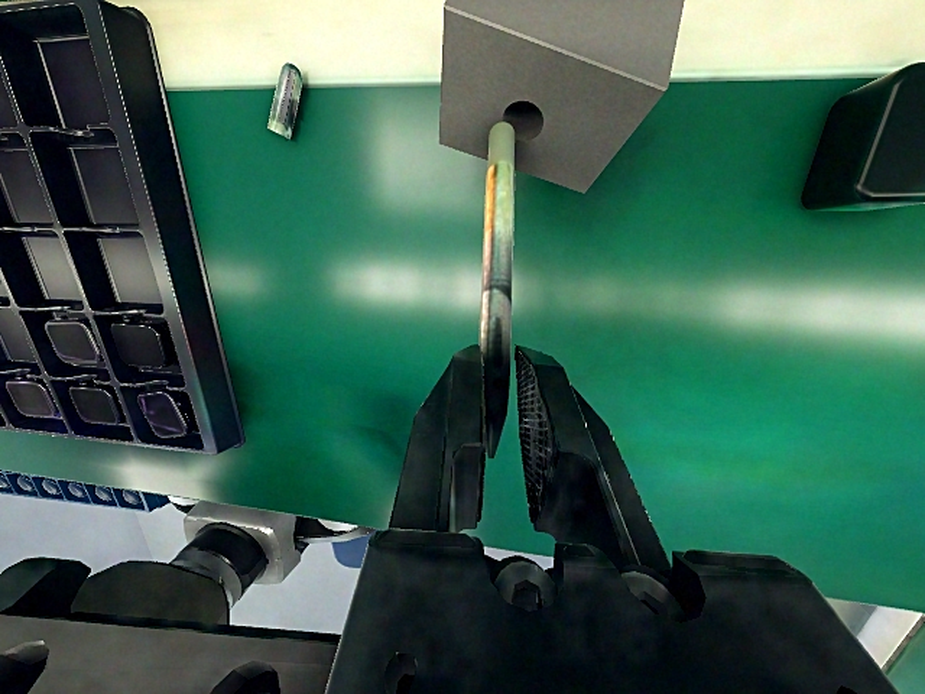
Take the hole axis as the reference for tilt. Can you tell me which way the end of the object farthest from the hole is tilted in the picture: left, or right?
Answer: Right
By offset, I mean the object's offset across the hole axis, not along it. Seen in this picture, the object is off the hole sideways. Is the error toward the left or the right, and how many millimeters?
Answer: Toward the left, 6.4 mm
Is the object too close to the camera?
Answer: No.
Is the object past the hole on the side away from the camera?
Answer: Yes
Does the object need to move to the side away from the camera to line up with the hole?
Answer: No
